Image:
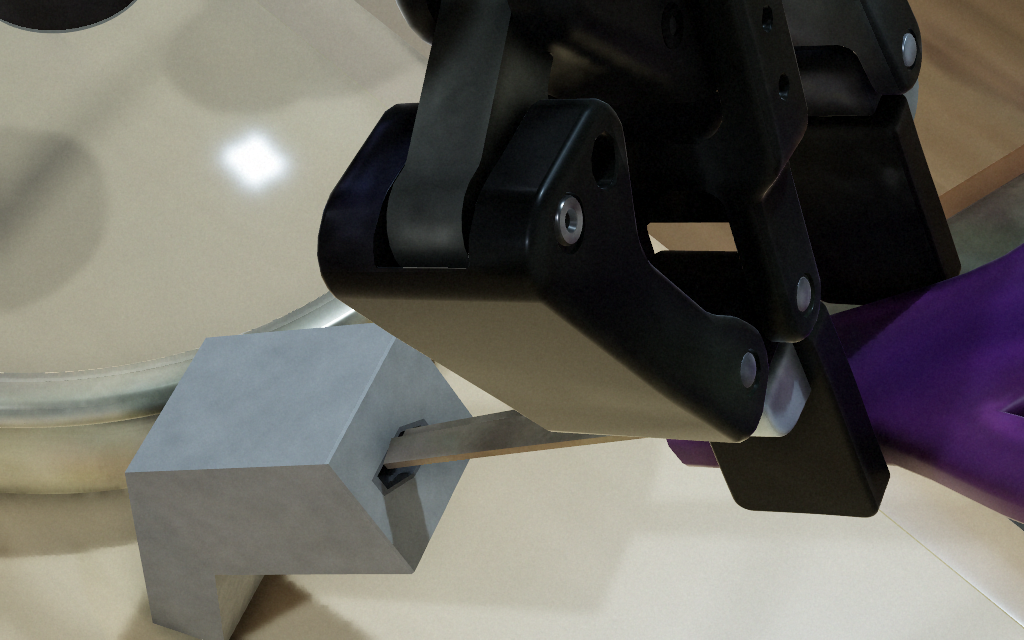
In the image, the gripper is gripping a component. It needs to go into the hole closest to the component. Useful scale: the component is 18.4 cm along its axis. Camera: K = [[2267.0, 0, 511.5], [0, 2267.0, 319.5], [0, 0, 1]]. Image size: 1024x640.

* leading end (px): (393, 449)
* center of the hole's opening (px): (404, 457)
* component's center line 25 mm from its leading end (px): (503, 432)
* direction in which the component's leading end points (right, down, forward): [-0.76, 0.15, 0.63]
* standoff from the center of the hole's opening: 0.5 mm
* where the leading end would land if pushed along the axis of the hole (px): (390, 449)
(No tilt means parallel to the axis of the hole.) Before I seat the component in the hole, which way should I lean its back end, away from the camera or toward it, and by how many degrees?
Away from the camera, by 3 degrees.
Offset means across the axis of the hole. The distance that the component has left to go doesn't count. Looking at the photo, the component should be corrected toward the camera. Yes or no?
No
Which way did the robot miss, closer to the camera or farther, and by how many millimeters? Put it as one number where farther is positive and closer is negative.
-3.7 mm
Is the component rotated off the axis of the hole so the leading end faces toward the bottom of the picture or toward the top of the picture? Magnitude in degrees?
5° down
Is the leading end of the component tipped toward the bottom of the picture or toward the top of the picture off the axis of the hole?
down
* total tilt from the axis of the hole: 6°
